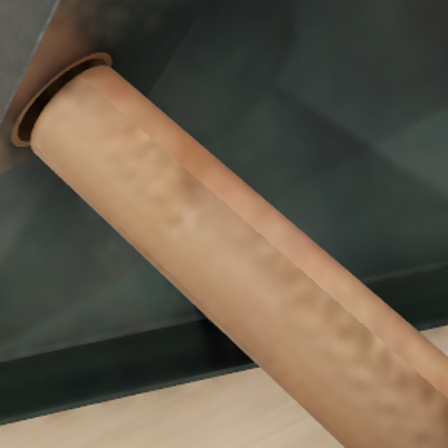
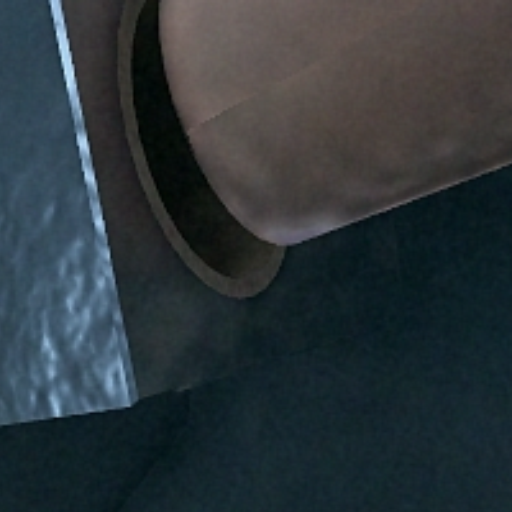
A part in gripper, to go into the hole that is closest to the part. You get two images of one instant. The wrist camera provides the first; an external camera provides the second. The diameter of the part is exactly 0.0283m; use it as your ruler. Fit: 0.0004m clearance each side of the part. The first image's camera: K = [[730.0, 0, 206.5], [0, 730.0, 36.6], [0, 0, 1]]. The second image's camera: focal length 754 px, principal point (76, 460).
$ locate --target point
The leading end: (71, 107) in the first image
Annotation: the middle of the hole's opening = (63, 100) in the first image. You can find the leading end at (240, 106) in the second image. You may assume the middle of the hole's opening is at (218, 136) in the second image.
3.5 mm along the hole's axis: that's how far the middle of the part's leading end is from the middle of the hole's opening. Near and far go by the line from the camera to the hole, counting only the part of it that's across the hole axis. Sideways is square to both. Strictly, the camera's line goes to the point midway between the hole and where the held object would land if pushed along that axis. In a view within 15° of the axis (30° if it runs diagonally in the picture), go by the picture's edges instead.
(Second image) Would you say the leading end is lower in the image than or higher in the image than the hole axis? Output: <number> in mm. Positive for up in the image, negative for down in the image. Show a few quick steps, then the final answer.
Leading end at (240, 106), hole at (218, 136)
Gap along the axis ≈ 3.5 mm
Pushed straight in, it lands at (208, 119)
Its miss has a component of 18.7 px up in the image
Scale that way ≈ 10.49 px/mm
Offset = 18.7 / 10.49 = 1.8 mm
Answer: +1.8
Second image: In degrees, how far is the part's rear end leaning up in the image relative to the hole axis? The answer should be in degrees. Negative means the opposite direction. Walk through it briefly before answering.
Leading end at (240, 106)
10 mm back along its center line: (339, 54)
If it were straight, that would be at (341, 63)
The difference has a component of 9.9 px up in the image
At about 12.15 px/mm, that's 9.9 / 12.15 = 0.8 mm
Its rear end leans asin(0.8 / 10) = 5° that way, so its leading end points down in the image
Answer: +5
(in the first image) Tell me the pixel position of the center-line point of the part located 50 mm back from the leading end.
(219, 241)
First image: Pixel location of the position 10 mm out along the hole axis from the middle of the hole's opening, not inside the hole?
(89, 127)
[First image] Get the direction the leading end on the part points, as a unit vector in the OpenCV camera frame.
[-0.75, -0.59, 0.30]
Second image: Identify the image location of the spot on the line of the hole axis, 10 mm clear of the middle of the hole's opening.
(311, 98)
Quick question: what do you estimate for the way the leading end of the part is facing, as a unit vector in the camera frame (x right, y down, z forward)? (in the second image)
[-0.73, 0.15, 0.66]
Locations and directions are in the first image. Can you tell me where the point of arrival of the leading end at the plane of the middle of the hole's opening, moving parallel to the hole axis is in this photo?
(62, 98)
